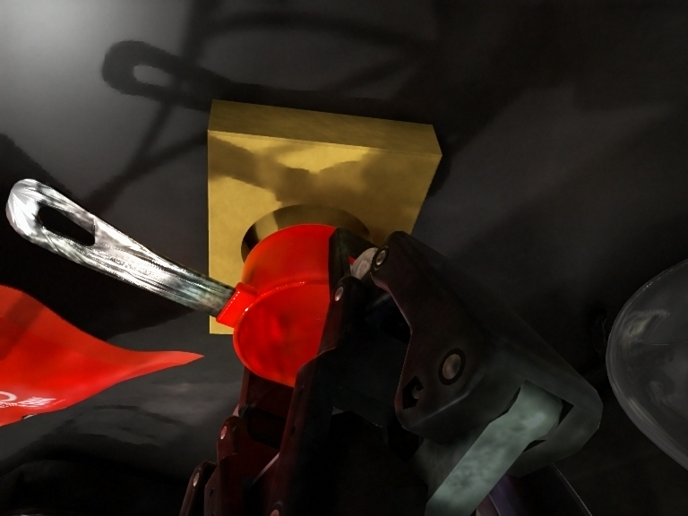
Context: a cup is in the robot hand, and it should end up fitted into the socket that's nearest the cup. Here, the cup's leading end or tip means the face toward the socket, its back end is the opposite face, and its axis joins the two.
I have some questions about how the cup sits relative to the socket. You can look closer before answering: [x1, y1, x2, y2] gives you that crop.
[190, 120, 470, 400]
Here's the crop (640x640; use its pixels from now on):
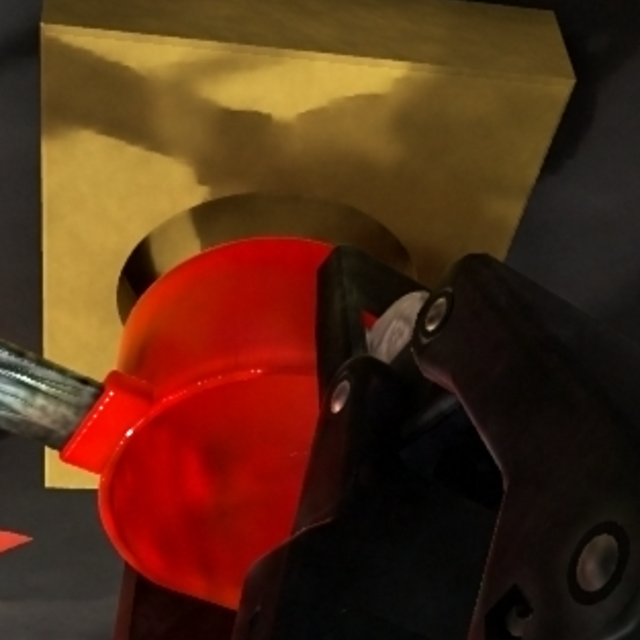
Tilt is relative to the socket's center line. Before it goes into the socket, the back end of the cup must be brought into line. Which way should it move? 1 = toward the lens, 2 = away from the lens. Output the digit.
2
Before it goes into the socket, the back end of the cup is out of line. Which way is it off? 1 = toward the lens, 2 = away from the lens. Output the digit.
1
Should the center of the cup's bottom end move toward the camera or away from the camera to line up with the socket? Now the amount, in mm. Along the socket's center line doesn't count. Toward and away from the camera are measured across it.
0.2 mm toward
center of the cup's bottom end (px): [272, 352]
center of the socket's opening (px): [269, 302]
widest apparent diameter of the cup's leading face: 293 px
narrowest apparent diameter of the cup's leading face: 222 px
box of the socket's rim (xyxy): [116, 191, 417, 394]
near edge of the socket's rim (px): [263, 191]
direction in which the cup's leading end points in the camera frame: [-0.09, -0.62, 0.78]
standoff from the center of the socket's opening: 11.2 mm
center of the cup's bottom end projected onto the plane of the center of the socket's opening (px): [270, 303]
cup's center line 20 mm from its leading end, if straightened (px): [277, 449]
